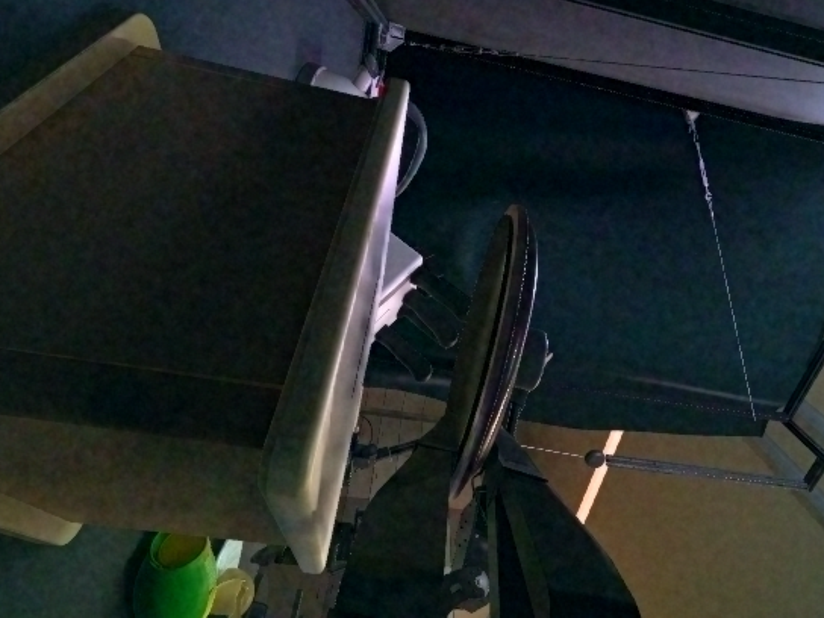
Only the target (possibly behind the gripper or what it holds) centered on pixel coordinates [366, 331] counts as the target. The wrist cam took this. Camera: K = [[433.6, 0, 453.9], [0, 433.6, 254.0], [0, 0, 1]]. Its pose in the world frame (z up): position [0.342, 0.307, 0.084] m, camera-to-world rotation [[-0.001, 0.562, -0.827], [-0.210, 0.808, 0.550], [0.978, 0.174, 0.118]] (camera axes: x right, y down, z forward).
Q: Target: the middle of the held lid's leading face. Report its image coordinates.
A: [470, 339]
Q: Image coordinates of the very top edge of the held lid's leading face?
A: [500, 218]
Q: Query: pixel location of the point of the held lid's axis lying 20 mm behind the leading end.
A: [516, 351]
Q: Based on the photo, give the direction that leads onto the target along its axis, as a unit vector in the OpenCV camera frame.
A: [-0.98, -0.17, -0.12]
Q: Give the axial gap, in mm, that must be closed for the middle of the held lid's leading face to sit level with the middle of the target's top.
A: 43.9 mm
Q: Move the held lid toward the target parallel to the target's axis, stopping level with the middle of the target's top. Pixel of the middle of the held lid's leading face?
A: [368, 323]
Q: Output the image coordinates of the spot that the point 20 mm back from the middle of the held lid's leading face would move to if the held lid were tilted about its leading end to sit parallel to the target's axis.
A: [515, 346]
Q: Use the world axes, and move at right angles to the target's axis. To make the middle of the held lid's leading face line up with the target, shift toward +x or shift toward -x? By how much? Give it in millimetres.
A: 3.2 mm +x
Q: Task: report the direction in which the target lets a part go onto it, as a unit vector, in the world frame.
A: [0.00, 0.00, -1.00]
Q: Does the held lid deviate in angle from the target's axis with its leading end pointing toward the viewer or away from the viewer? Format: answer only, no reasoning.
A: Away
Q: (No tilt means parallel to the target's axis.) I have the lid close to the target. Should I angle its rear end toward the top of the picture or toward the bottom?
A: Top
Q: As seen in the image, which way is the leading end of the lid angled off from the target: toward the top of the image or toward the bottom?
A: top
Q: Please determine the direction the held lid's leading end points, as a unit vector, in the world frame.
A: [-0.13, -0.01, -0.99]
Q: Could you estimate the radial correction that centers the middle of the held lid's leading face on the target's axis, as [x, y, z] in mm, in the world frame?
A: [3.2, 1.7, 0.0]
